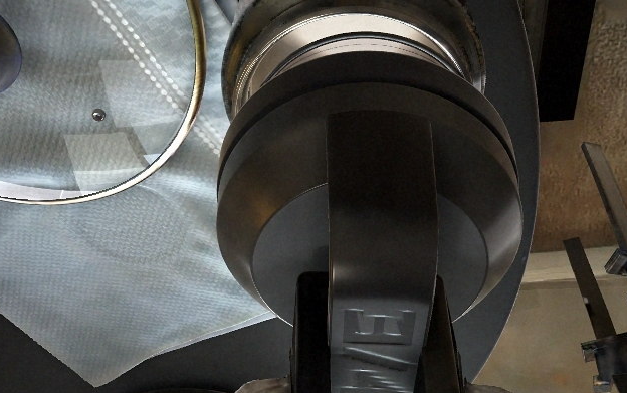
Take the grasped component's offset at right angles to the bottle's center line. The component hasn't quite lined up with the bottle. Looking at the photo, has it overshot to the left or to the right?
It has overshot to the right.
